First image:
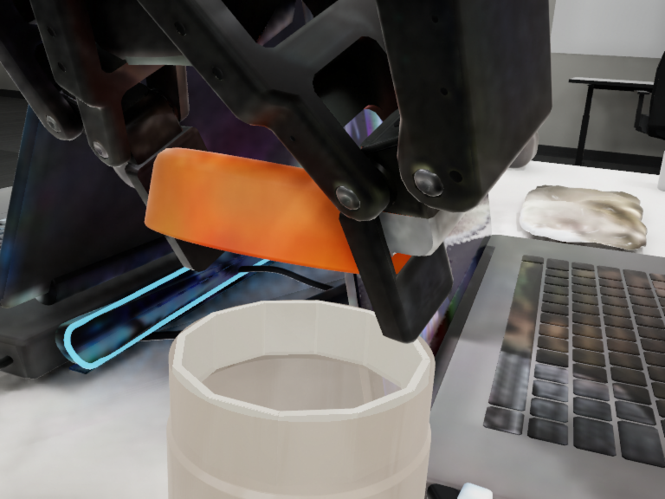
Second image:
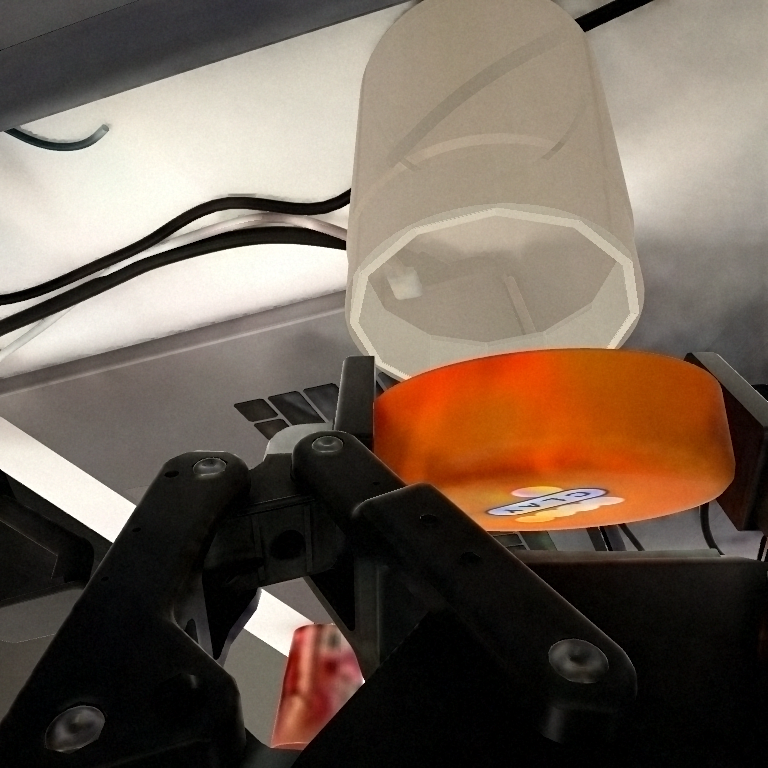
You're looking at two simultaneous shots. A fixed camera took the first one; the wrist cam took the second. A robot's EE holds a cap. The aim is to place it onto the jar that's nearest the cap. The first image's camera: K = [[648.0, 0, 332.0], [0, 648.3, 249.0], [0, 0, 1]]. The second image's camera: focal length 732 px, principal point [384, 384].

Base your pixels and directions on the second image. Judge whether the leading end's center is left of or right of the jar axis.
right
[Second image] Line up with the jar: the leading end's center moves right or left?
left
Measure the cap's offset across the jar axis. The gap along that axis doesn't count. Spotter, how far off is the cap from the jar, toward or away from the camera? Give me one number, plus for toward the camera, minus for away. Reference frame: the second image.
-4 mm
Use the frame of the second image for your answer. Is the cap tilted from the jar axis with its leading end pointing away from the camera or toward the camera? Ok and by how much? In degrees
toward, 15°
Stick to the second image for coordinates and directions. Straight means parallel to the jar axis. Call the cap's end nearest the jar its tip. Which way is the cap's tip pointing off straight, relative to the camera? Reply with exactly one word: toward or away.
toward
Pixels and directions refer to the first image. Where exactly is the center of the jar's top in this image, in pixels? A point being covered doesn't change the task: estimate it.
[302, 347]
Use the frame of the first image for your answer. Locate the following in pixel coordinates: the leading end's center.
[288, 247]
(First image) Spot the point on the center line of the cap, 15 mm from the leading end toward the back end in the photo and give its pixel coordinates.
[298, 189]
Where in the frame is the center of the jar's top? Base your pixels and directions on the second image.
[491, 317]
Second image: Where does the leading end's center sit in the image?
[536, 414]
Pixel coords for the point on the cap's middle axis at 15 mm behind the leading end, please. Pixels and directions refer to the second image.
[543, 484]
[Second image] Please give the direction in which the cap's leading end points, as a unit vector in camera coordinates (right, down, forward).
[-0.01, -0.94, 0.35]
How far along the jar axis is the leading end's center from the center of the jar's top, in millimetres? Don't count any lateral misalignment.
24 mm
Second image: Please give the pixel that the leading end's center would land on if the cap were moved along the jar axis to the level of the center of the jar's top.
[527, 326]
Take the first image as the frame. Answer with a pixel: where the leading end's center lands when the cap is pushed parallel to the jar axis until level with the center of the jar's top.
[285, 333]
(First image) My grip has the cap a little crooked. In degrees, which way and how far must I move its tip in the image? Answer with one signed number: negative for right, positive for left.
-8°
